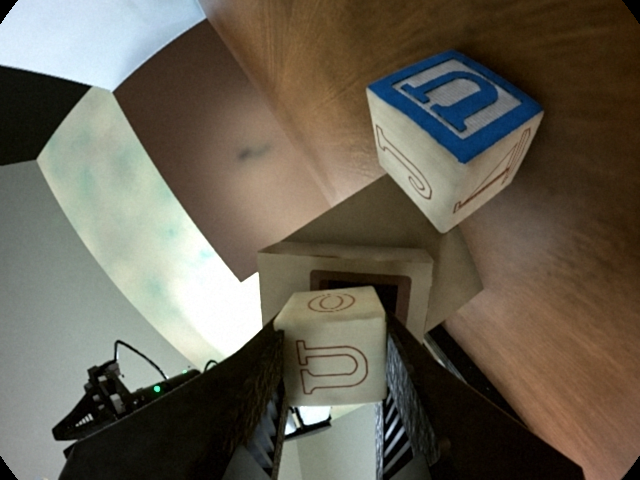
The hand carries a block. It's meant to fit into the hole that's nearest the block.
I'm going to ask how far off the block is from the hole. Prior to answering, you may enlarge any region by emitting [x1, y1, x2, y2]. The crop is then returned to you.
[200, 240, 430, 470]
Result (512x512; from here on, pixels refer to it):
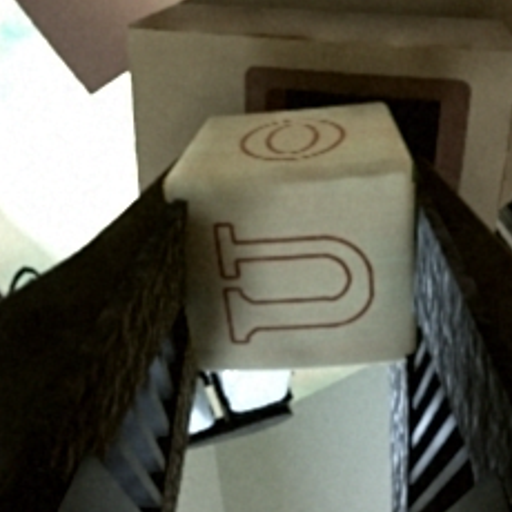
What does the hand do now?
Tilt the block's tail end 7 degrees left and 8 degrees to the far side, pivoting on its leading end. Turn it 8 degrees clockwise, as seen from its tail end. Move the block 7 mm right and 2 mm to the near side. Then guide it straight in.
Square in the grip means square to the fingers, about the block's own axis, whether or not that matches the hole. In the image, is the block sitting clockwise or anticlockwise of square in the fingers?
anticlockwise
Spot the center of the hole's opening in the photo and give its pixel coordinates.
(350, 177)
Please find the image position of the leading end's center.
(304, 193)
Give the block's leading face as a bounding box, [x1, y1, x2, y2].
[205, 99, 396, 273]
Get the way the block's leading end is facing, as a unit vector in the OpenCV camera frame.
[0.09, -0.06, 0.99]
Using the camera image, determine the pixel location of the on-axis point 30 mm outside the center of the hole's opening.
(323, 273)
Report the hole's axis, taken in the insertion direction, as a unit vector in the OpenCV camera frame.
[0.25, -0.16, 0.96]
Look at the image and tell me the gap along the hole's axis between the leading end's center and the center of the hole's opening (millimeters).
7 mm
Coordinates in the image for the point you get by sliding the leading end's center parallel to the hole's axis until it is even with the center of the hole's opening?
(311, 175)
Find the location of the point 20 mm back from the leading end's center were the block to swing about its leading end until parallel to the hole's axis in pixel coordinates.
(276, 257)
